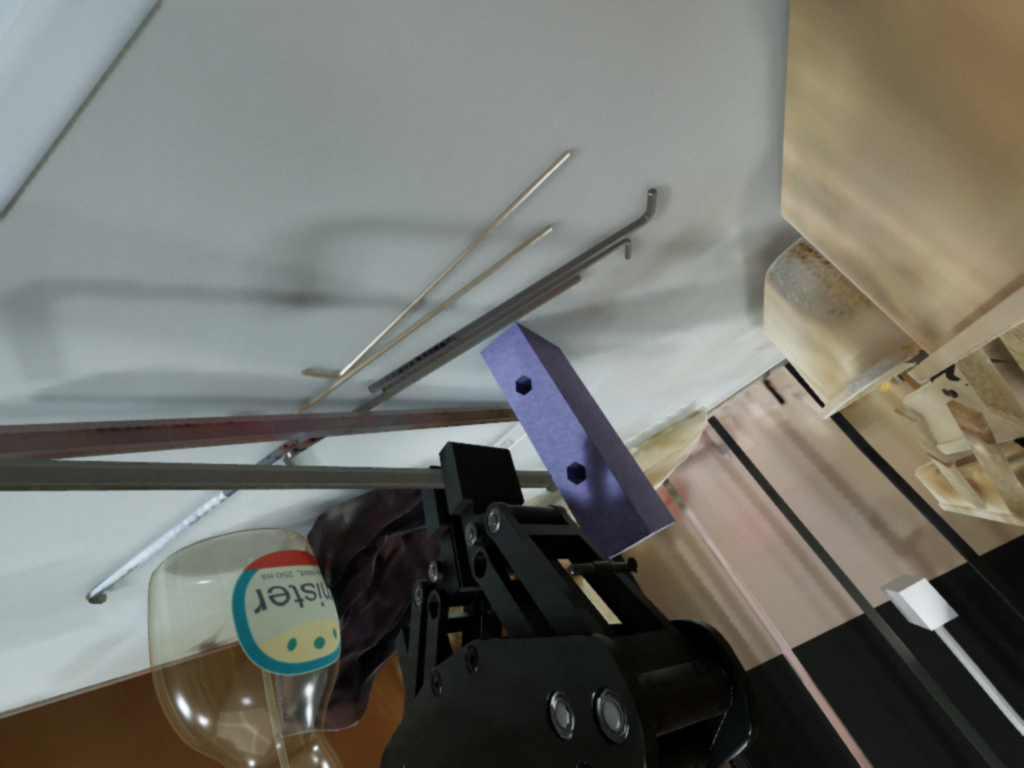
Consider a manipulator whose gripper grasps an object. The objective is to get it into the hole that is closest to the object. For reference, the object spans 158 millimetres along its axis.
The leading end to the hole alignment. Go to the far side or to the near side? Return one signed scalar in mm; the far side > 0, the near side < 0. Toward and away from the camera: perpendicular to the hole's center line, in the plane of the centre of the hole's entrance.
+0.3

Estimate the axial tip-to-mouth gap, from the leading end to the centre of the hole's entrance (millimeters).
25.1 mm

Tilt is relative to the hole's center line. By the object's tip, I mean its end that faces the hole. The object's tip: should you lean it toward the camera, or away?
away

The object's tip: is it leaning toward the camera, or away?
toward

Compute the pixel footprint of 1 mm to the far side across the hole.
2.6

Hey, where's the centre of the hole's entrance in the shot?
(576, 473)

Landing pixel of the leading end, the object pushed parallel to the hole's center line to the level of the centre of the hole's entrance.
(577, 478)

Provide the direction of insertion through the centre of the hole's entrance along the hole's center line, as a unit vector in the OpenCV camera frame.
[0.49, 0.17, 0.86]

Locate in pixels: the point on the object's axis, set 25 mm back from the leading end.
(481, 478)

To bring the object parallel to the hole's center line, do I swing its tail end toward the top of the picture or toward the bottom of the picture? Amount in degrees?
down, 0.7°

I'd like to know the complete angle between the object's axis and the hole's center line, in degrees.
24.4°
